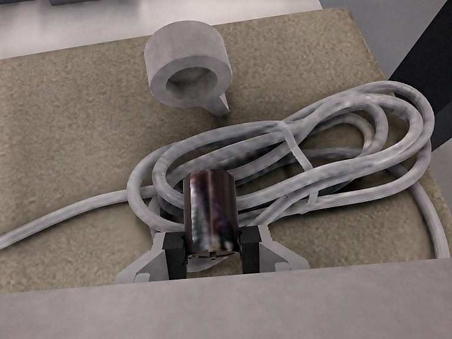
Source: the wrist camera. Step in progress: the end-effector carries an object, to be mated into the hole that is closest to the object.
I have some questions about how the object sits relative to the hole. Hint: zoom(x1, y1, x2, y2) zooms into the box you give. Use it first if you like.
zoom(30, 0, 310, 280)
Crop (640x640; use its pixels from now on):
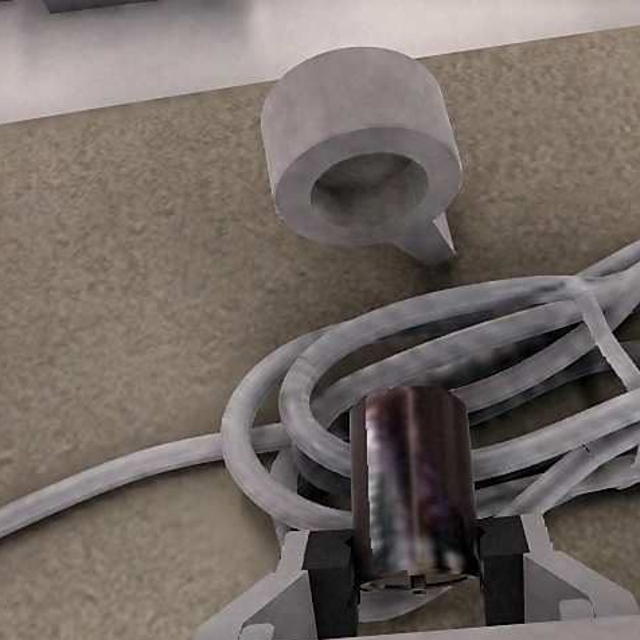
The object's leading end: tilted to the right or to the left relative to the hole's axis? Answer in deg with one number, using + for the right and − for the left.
8
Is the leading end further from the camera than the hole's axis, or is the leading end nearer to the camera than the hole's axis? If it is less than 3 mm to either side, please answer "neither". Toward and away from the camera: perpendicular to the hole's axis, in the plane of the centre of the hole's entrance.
Further
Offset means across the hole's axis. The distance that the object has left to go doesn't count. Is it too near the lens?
No
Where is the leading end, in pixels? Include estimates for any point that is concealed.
x=408, y=405
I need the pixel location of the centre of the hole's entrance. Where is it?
x=370, y=193
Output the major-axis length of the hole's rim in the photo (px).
120
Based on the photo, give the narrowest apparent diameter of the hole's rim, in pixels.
73
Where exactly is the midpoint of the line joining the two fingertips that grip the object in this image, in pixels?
x=417, y=545
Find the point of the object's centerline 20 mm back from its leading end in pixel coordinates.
x=413, y=488
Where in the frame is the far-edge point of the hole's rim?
x=377, y=226
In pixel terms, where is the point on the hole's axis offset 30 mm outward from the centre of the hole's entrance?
x=392, y=294
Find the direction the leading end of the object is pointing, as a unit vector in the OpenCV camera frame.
[-0.07, -0.93, 0.37]
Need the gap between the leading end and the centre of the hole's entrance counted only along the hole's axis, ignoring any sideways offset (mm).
56.9
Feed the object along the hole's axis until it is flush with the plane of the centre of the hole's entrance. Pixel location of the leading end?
x=365, y=206
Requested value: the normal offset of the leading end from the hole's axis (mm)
5.4
